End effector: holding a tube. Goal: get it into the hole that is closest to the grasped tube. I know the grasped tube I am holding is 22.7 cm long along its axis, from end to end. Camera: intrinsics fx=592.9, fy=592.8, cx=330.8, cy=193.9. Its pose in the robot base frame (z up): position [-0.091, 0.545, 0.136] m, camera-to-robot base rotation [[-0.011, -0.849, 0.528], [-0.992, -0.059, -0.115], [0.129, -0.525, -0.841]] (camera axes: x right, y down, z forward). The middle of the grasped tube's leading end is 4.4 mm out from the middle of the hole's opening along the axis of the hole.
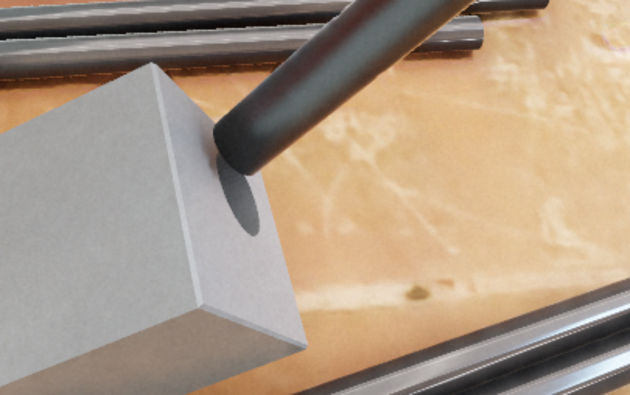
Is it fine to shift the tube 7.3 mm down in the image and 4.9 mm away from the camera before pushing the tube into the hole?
No. Tilt the tube's tail end 13 degrees down in the image and 18 degrees away from the camera, pivoting on its leading end. Then make that move, and slide it straight in.
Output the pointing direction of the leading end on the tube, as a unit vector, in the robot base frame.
[-0.19, 0.64, -0.75]
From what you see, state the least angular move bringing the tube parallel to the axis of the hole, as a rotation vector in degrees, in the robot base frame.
[21, 5, -1]
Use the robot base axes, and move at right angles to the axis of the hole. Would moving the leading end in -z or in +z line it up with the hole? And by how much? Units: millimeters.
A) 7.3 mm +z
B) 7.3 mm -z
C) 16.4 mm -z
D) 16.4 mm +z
B
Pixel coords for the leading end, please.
(236, 147)
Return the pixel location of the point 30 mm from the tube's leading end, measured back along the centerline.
(369, 35)
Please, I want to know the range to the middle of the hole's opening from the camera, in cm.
10.9 cm
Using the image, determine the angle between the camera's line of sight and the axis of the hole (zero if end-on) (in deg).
73 degrees
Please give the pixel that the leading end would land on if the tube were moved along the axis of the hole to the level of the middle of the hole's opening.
(214, 157)
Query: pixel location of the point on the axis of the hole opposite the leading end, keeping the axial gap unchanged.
(260, 183)
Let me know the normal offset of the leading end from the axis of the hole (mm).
8.8 mm
